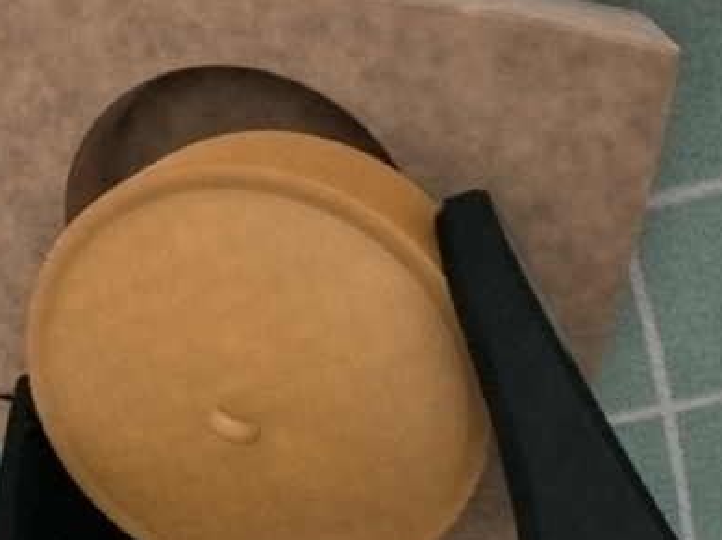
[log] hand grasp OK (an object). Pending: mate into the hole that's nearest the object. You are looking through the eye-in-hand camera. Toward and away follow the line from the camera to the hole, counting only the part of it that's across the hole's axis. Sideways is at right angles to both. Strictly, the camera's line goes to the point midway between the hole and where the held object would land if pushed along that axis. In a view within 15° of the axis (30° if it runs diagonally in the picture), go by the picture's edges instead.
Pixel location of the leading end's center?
[277, 345]
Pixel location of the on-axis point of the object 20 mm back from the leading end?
[236, 417]
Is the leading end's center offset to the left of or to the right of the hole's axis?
Right
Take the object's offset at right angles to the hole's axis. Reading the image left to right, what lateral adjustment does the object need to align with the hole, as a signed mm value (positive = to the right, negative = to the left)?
-13 mm
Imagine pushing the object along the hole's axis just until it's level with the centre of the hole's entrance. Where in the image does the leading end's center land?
[310, 288]
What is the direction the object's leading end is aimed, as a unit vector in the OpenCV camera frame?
[0.31, -0.47, 0.82]
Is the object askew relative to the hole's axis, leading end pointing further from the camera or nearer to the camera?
Further
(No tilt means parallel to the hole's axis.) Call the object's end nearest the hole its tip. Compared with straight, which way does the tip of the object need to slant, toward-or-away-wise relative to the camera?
Toward the camera
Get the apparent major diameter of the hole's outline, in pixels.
383 px
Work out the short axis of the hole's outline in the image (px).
324 px
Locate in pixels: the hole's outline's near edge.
[332, 100]
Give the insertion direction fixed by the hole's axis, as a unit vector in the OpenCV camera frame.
[0.35, -0.55, 0.76]
